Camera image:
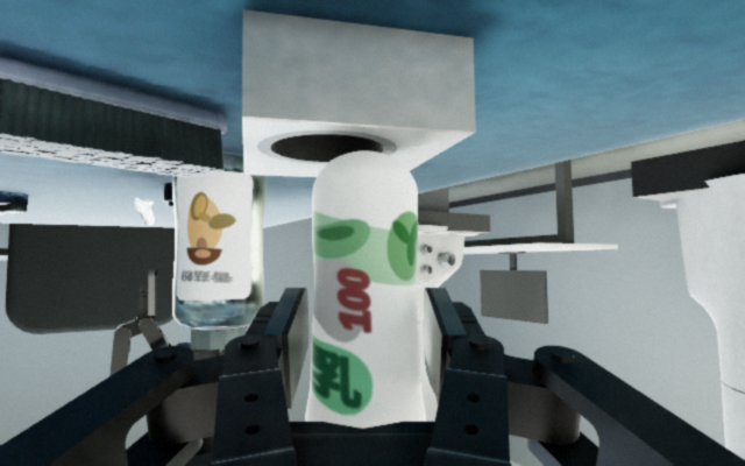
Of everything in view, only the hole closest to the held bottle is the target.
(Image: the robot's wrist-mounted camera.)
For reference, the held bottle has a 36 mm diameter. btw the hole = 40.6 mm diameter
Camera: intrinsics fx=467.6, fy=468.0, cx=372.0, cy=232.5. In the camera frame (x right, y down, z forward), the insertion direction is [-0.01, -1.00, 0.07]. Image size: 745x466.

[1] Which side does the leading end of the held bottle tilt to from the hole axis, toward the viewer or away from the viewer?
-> away

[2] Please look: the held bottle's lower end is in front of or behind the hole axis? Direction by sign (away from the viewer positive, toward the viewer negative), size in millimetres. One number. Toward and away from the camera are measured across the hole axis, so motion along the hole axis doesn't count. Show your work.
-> Leading end at (365, 161), hole at (328, 149)
Gap along the axis ≈ 5.4 mm
Pushed straight in, it lands at (364, 146)
Its miss has a component of 2.9 px toward the viewer
Scale that way ≈ 0.69 px/mm
Offset = 2.9 / 0.69 = 4.2 mm
Answer: -4.2

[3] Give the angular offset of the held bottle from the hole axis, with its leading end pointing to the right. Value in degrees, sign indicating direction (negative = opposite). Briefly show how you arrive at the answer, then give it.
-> Leading end at (365, 161)
50 mm back along its center line: (365, 303)
If it were straight, that would be at (366, 304)
The difference has a component of 2.6 px to the left
At about 2.99 px/mm, that's 2.6 / 2.99 = 0.9 mm
Its tail end leans asin(0.9 / 50) = 1° that way, so its leading end points to the right
Answer: +1

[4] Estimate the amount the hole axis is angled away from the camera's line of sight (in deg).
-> 76°

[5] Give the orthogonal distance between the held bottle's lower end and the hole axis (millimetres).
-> 13.8 mm
